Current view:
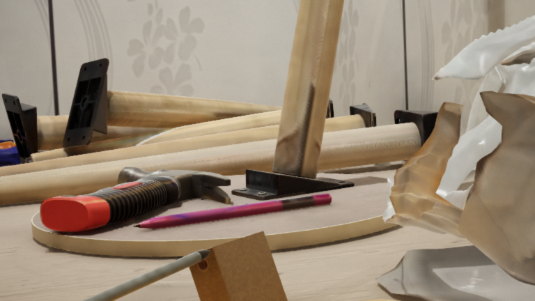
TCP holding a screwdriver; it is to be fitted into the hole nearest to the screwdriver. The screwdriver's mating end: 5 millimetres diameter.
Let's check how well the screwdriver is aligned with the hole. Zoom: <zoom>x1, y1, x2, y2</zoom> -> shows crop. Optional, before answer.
<zoom>150, 200, 250, 300</zoom>
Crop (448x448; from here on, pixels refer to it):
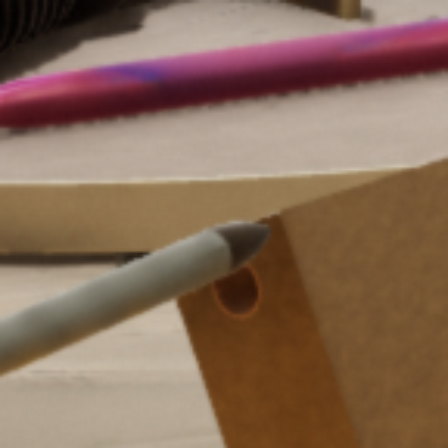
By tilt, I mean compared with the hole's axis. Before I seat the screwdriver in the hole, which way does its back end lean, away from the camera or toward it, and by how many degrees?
Toward the camera, by 4 degrees.
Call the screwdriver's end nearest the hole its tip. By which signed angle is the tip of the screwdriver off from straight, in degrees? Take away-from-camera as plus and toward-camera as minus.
+4°
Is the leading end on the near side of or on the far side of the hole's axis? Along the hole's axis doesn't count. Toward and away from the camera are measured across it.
near side
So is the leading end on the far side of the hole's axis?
no
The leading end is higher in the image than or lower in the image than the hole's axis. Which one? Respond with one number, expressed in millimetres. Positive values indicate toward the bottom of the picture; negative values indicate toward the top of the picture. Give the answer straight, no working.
-4.5
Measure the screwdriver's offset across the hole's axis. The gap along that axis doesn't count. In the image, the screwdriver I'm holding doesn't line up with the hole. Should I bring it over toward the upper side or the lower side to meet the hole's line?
lower
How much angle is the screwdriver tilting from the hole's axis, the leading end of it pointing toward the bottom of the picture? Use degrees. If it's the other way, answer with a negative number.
-4
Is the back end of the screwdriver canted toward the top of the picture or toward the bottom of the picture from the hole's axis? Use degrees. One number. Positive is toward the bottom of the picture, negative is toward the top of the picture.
4
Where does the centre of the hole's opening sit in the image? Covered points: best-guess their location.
(236, 287)
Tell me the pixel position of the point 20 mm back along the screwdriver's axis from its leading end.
(153, 280)
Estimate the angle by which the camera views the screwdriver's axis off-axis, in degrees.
37
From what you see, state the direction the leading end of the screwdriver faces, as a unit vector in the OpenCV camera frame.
[0.50, -0.16, 0.85]
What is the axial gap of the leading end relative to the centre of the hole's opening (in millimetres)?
2.2
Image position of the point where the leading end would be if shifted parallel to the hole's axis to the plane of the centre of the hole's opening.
(280, 226)
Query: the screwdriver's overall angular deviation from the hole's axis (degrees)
6
